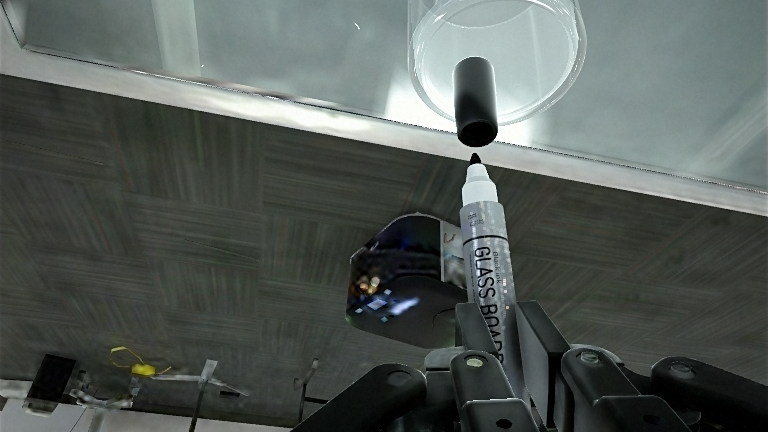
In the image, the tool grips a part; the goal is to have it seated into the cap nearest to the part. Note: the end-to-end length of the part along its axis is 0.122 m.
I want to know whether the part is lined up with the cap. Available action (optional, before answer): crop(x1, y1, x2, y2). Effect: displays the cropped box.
crop(390, 80, 520, 210)
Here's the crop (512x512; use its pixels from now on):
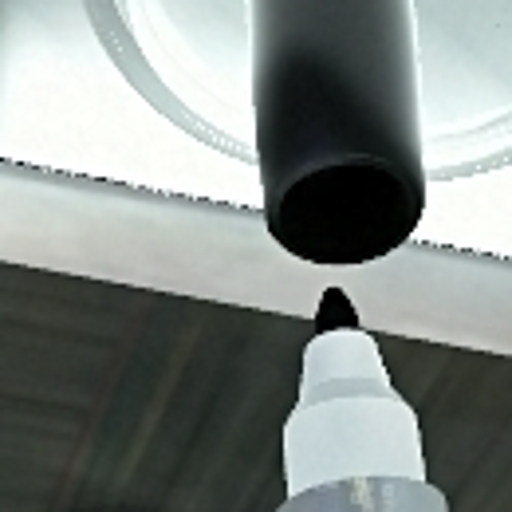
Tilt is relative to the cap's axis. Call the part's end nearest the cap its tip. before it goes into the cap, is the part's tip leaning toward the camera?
yes
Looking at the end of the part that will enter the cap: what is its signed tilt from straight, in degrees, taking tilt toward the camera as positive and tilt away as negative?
11°
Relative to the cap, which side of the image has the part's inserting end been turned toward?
Left
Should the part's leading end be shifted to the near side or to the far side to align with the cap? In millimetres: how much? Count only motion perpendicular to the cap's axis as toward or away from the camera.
far side, 1.6 mm
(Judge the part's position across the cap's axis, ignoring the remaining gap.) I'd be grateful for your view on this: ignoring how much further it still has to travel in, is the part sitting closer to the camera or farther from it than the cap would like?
closer
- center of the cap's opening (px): (344,213)
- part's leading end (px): (332,289)
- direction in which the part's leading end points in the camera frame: [-0.03, -0.91, 0.42]
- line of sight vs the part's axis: 59°
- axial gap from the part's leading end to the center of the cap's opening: 11.7 mm
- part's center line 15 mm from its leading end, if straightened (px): (341,409)
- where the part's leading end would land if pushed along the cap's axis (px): (327,203)
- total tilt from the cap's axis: 12°
